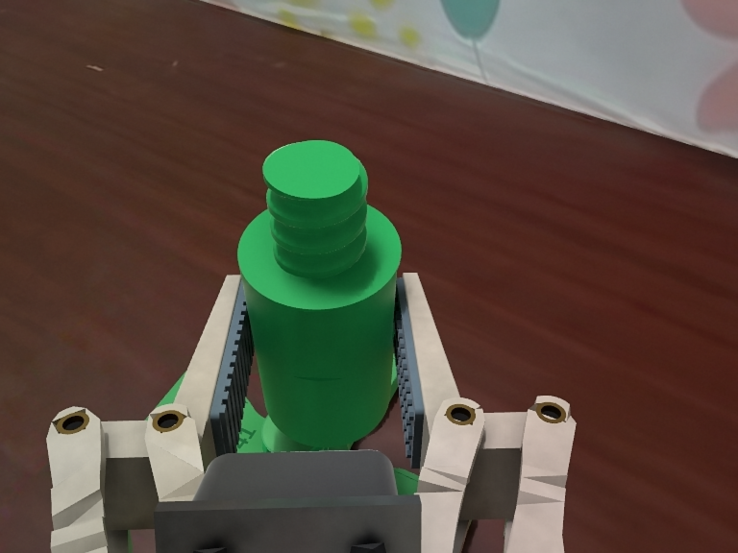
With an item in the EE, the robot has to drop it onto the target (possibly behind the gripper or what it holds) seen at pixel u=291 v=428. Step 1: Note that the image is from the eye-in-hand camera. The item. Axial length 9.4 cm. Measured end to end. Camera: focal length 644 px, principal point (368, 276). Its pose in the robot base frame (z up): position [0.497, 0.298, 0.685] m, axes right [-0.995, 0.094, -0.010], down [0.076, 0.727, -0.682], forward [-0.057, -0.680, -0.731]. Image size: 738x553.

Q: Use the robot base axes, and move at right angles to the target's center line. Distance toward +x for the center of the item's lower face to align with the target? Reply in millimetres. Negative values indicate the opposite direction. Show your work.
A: Move to the right ≈ -14.0 mm, along [-1.00, -0.09, 0.00]
Move further from the camera ≈ -0.8 mm, along [0.09, -1.00, 0.00]
x: -14.0 × -1.0 + -0.8 × 0.09 = 13.9 mm
Answer: +13.9
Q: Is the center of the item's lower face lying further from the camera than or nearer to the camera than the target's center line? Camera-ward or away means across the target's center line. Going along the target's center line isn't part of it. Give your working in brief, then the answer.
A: Leading end at (327, 390), target at (291, 428)
Gap along the axis ≈ 19.2 mm
Pushed straight on, it lands at (330, 419)
Its miss has a component of 2.0 px further from the camera
Scale that way ≈ 2.48 px/mm
Offset = 2.0 / 2.48 = 0.8 mm
Answer: Further
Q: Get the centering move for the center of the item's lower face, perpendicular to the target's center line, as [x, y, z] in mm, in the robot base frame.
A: [13.8, 2.1, 0.0]
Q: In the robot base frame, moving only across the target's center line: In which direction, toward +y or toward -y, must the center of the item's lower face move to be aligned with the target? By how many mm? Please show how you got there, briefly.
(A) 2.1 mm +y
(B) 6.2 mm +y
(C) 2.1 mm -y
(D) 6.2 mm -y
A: Move to the right ≈ -14.0 mm, along [-1.00, -0.09, 0.00]
Move further from the camera ≈ -0.8 mm, along [0.09, -1.00, 0.00]
y: -14.0 × -0.09 + -0.8 × -1.0 = 2.1 mm
Answer: A
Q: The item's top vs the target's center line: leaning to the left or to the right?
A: Right
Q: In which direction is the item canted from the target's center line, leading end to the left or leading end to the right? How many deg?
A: Left, 2°
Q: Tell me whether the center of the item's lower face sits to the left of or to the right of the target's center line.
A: Right
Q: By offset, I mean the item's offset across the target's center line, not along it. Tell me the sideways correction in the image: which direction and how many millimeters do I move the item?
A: Left, 14.0 mm
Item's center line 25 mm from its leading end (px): (325, 345)
